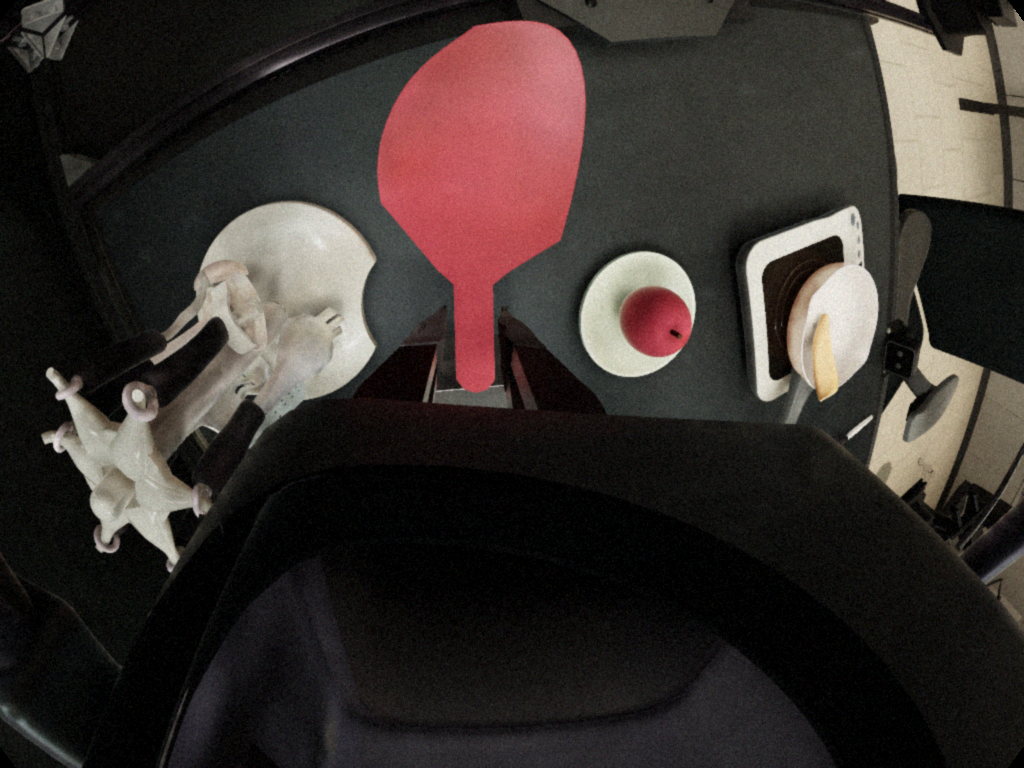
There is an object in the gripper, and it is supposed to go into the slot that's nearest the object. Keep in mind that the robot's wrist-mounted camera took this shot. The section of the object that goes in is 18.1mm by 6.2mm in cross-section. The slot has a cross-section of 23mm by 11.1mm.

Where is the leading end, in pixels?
[474, 387]
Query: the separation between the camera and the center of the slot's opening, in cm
23.1 cm
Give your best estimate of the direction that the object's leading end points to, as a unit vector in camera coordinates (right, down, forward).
[-0.10, 0.57, 0.82]
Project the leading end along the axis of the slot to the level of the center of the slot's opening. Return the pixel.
[474, 401]
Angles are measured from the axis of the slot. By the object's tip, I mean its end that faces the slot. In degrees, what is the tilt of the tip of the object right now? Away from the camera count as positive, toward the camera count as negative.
+4.3°
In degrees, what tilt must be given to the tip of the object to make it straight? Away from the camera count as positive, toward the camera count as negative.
-4.3°
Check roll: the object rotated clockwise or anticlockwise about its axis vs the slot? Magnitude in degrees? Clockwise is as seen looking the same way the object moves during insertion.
9.1° clockwise
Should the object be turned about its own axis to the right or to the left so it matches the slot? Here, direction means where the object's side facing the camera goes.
right
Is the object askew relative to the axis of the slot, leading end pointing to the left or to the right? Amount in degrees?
0.9° left
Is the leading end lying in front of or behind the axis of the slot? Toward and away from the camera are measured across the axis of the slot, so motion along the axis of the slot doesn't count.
in front
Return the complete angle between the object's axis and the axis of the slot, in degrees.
4.4
